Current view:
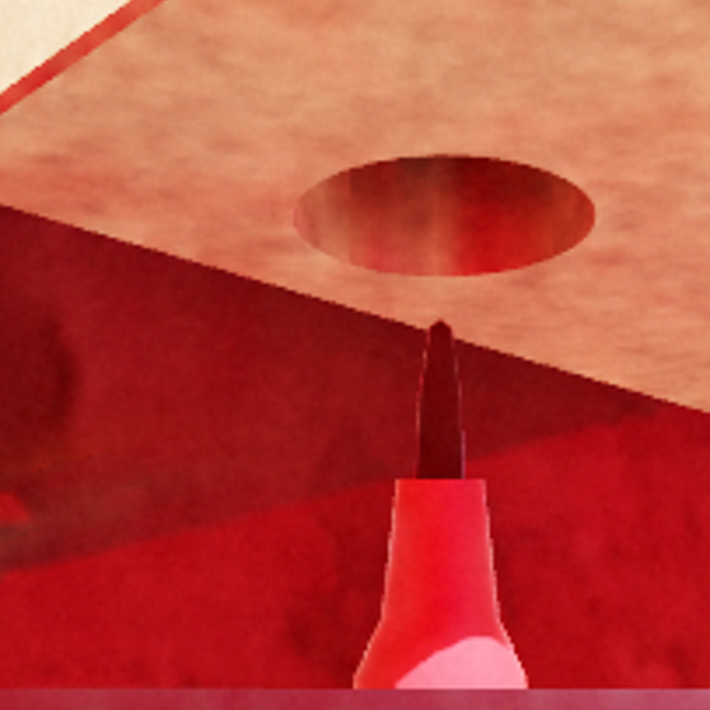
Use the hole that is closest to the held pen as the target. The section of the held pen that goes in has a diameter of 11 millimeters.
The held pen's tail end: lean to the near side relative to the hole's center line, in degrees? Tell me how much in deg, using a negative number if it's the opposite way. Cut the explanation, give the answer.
-15

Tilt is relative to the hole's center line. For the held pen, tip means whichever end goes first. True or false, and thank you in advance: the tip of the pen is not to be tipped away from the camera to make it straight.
False

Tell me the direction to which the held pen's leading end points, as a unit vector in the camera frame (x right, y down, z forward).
[0.00, -0.99, -0.13]

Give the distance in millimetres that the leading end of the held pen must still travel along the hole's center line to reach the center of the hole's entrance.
5 mm

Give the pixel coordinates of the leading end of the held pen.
[440, 318]

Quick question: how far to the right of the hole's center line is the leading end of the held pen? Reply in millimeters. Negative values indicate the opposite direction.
0

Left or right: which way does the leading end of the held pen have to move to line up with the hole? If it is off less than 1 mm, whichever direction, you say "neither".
neither

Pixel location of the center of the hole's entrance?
[444, 220]

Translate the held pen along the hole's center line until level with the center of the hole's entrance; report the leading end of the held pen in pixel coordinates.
[439, 221]

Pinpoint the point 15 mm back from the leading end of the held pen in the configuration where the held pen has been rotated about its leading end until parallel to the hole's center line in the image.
[443, 612]

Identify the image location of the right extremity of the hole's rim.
[596, 219]

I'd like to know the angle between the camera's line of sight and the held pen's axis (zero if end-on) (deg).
85°

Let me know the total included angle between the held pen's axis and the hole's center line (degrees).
15°
